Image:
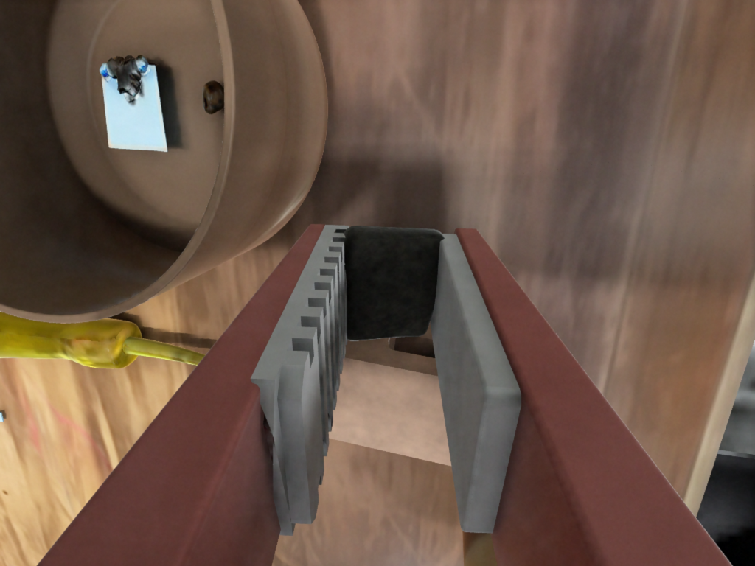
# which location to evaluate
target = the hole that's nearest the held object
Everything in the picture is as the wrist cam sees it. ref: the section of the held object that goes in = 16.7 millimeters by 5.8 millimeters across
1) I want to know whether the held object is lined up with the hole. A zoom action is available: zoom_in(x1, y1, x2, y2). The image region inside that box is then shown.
zoom_in(230, 200, 550, 520)
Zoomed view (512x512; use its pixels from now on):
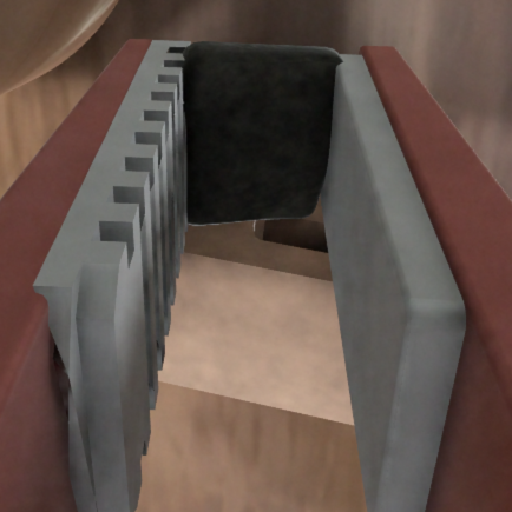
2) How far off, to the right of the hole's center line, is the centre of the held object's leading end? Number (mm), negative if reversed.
-9
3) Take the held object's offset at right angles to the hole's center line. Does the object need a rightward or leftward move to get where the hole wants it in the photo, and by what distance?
Rightward, 9 mm
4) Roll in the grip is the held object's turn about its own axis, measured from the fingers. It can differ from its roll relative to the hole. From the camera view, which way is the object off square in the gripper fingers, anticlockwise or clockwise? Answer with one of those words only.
anticlockwise
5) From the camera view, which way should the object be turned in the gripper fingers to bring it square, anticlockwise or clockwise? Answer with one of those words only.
clockwise
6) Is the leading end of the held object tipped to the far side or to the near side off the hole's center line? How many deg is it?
1 degree to the far side
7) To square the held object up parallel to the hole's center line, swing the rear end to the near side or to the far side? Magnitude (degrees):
1 degree to the far side
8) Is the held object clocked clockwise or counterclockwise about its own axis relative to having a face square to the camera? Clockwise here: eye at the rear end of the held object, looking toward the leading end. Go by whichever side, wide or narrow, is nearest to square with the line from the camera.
Counterclockwise
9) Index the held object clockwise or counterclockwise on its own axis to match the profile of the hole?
Clockwise
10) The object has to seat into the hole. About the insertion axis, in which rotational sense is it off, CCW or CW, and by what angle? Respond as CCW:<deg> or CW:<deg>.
CCW:20
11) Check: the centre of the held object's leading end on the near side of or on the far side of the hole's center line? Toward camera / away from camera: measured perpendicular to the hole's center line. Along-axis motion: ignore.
Near side
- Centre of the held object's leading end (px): (247, 216)
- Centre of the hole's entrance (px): (314, 235)
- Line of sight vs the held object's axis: 51 degrees
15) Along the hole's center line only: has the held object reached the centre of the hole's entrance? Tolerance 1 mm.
No
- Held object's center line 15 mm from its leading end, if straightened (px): (260, 102)
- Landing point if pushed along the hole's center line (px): (239, 284)
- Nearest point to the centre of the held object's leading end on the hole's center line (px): (326, 171)
